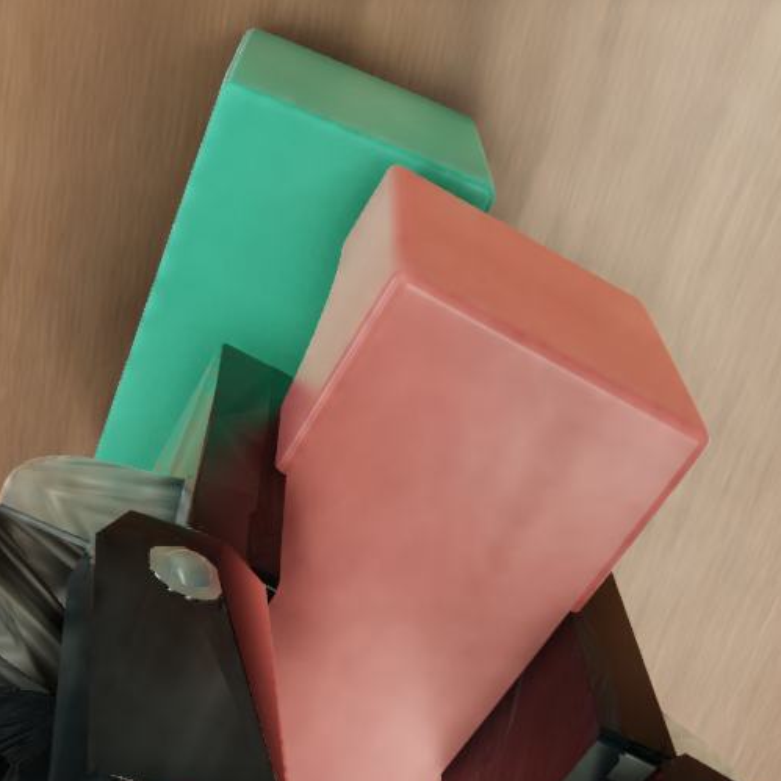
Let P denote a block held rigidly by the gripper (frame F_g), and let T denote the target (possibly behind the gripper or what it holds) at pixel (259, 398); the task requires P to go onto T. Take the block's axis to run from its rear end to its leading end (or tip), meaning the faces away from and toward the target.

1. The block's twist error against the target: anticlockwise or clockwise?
The twist error is clockwise.
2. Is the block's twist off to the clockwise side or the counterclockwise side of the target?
clockwise
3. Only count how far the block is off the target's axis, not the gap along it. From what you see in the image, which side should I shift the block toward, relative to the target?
The left
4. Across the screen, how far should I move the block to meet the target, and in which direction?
12 mm to the left
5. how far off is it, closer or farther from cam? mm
farther, 6 mm
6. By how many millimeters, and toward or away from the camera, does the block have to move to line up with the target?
6 mm toward the camera.
